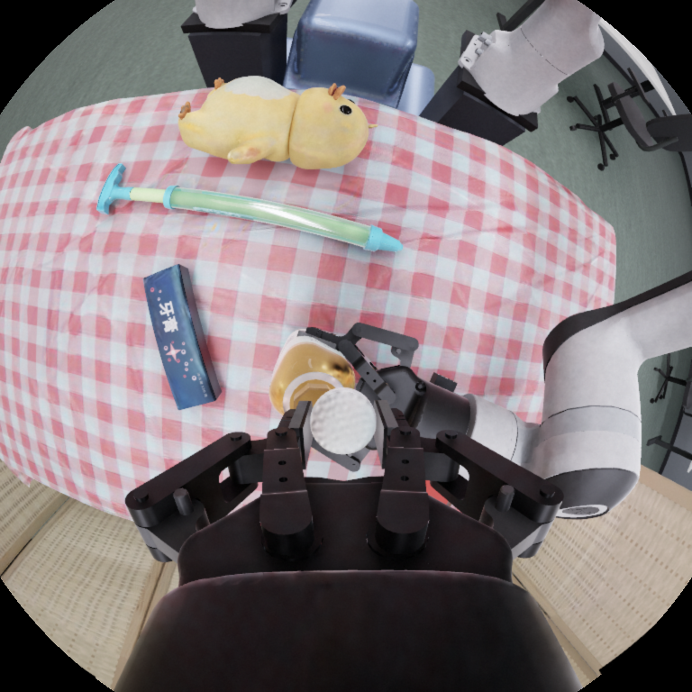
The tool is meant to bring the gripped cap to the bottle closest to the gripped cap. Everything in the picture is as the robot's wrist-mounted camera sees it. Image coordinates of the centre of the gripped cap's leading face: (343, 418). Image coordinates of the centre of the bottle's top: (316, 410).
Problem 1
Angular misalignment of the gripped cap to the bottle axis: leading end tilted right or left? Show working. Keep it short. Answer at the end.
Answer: Leading end at (343, 418)
10 mm back along its center line: (343, 421)
If it were straight, that would be at (346, 425)
The difference has a component of 1.7 px left
At about 1.88 px/mm, that's 1.7 / 1.88 = 0.9 mm
Its rear end leans asin(0.9 / 10) = 5° that way, so its leading end points right
=> right
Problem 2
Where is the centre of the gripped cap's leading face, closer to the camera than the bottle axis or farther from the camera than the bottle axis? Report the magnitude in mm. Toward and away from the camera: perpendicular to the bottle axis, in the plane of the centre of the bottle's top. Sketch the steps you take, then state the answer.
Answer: Leading end at (343, 418), bottle at (316, 410)
Gap along the axis ≈ 14.4 mm
Pushed straight on, it lands at (339, 409)
Its miss has a component of 5.7 px farther from the camera
Scale that way ≈ 1.51 px/mm
Offset = 5.7 / 1.51 = 3.8 mm
=> 3.8 mm farther
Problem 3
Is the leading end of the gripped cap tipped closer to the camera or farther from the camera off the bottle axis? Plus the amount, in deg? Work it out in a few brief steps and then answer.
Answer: Leading end at (343, 418)
10 mm back along its center line: (343, 421)
If it were straight, that would be at (346, 425)
The difference has a component of 4.3 px closer to the camera
At about 1.67 px/mm, that's 4.3 / 1.67 = 2.6 mm
Its rear end leans asin(2.6 / 10) = 15° that way, so its leading end points farther from the camera
=> 15 degrees farther
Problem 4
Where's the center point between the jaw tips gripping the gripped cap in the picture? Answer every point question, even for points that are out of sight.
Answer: (343, 421)
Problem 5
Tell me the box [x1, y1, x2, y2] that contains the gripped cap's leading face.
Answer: [311, 387, 374, 448]
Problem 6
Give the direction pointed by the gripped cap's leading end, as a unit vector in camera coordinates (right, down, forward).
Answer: [-0.01, 0.07, 1.00]
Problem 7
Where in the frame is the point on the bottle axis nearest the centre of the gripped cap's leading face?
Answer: (318, 419)
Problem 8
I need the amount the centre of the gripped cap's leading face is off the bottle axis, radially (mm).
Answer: 13.9
